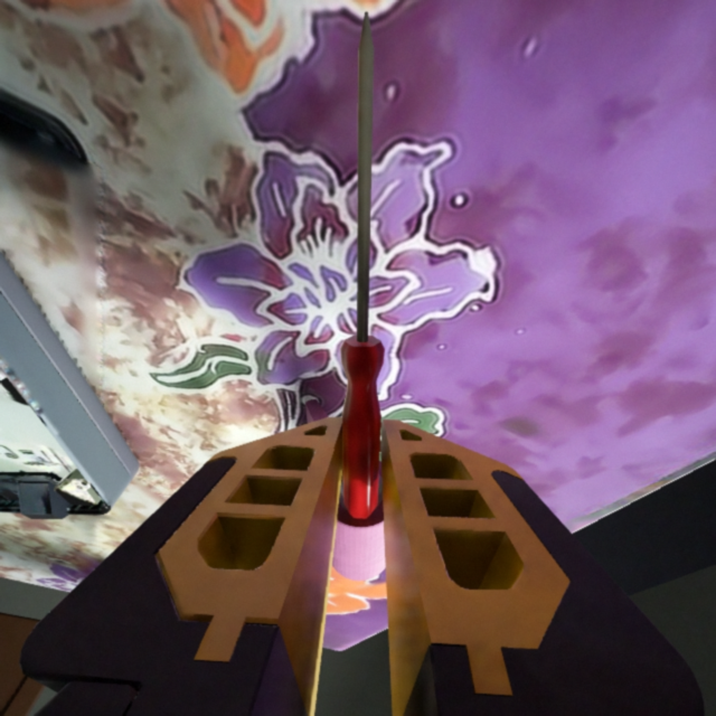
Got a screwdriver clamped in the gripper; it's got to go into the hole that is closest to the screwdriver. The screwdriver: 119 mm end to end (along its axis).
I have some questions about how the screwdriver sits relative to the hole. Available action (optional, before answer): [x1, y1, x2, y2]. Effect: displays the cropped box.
[270, 400, 480, 610]
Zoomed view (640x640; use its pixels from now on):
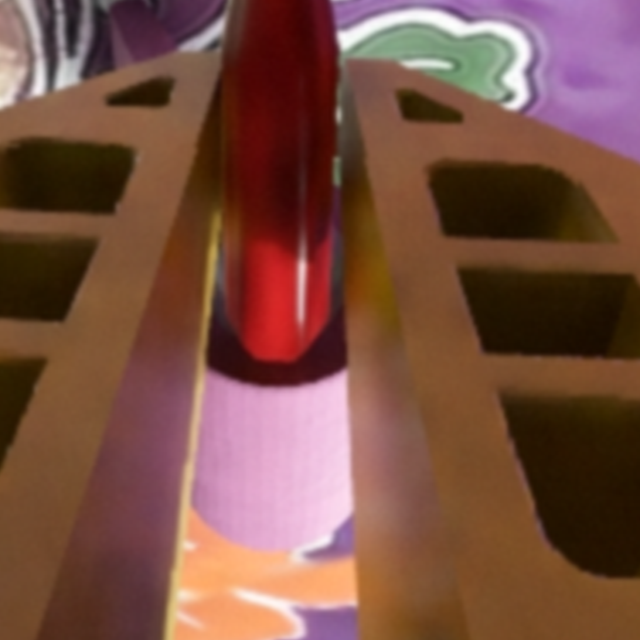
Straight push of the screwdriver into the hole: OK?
Not yet. Swing the screwdriver's back end 12° toward the viewer, pivoting on its leading end. Move the screwdriver 9.5 mm away from the viewer. Then guide it straight in.
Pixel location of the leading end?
[276, 334]
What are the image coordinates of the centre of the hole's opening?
[276, 267]
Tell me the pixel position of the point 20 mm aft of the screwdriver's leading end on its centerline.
[278, 183]
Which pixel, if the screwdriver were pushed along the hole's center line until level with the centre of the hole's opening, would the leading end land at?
[276, 347]
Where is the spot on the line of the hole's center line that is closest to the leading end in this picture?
[277, 253]
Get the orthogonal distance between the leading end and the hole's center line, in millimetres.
9.5
